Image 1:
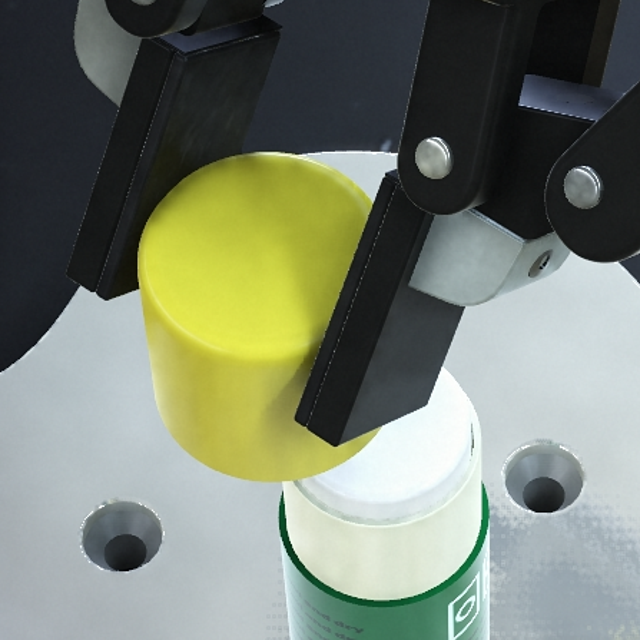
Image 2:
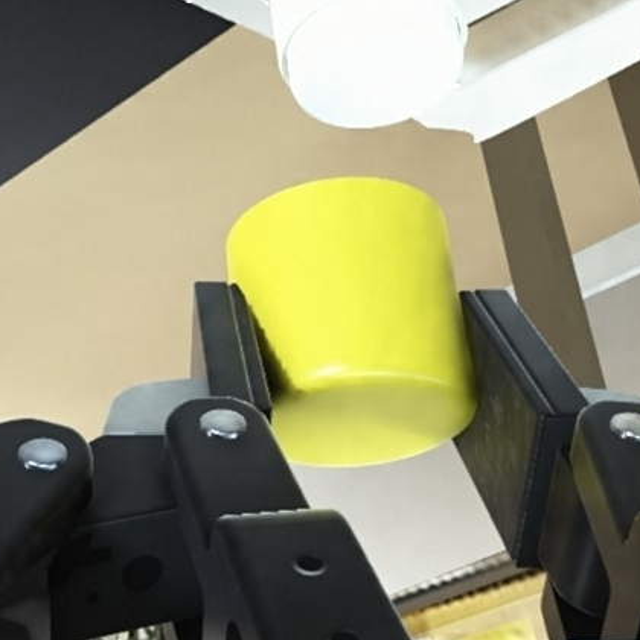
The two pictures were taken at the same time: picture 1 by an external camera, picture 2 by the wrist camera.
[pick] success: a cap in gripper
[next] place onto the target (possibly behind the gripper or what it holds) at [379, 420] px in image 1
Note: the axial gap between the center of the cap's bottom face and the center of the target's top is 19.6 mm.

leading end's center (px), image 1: [276, 378]
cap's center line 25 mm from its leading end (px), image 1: [265, 269]
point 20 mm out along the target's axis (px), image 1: [375, 340]
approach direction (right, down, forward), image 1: [-0.01, 0.54, 0.84]
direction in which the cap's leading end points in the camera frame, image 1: [-0.01, 0.55, 0.83]
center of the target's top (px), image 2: [377, 78]
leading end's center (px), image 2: [334, 239]
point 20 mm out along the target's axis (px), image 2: [398, 192]
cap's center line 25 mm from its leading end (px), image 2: [356, 396]
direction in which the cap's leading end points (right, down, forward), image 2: [-0.04, -0.87, 0.50]
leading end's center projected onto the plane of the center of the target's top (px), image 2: [318, 130]
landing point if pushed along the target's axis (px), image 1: [283, 455]
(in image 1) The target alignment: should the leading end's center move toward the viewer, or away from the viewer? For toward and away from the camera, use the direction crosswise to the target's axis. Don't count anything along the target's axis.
away
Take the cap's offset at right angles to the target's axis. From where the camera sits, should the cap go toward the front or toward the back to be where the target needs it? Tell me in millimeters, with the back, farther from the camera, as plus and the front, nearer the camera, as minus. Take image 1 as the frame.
+4 mm
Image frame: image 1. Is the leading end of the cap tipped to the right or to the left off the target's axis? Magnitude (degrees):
0°
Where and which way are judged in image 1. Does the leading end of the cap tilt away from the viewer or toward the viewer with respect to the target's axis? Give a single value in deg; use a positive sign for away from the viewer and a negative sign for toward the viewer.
-1
